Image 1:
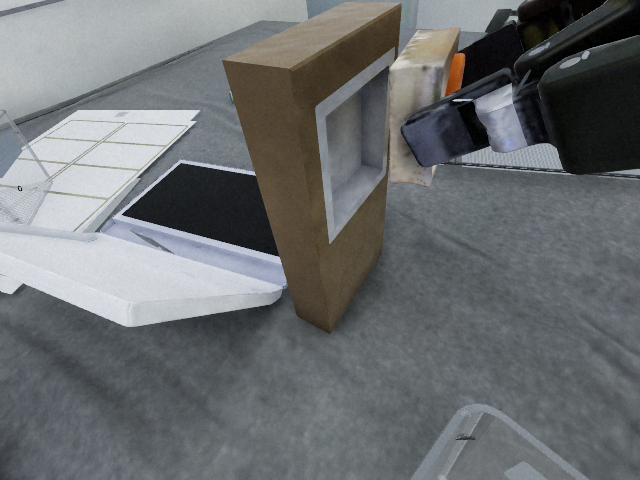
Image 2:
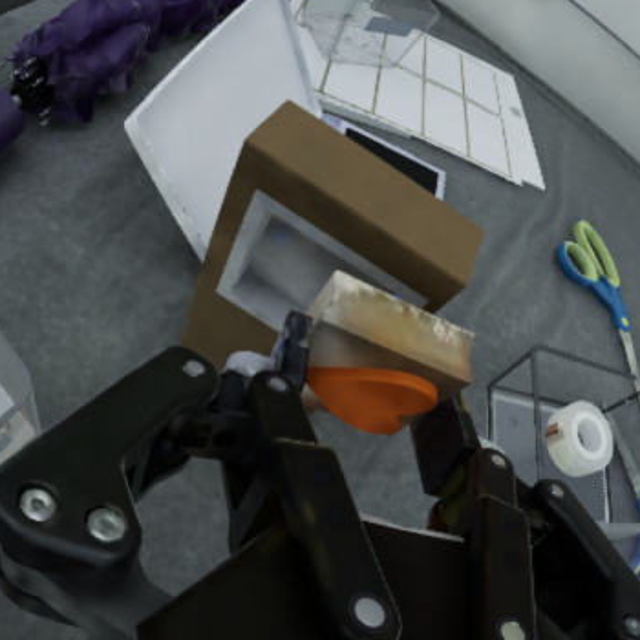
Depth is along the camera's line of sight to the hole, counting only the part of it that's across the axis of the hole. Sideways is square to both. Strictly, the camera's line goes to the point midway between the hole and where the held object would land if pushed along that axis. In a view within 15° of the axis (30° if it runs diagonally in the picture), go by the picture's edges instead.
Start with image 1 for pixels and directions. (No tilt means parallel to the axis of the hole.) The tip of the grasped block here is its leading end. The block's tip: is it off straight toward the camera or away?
Toward, by 5.9°.
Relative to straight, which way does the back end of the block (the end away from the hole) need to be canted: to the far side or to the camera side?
Camera side
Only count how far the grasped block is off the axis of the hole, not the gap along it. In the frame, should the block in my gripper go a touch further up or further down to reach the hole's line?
down
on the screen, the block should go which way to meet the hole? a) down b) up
a
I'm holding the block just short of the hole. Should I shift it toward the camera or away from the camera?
I should shift it toward the camera.
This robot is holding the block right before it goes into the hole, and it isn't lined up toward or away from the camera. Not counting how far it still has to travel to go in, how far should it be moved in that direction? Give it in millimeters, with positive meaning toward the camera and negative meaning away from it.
+17 mm
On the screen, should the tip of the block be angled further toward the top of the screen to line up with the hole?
Yes
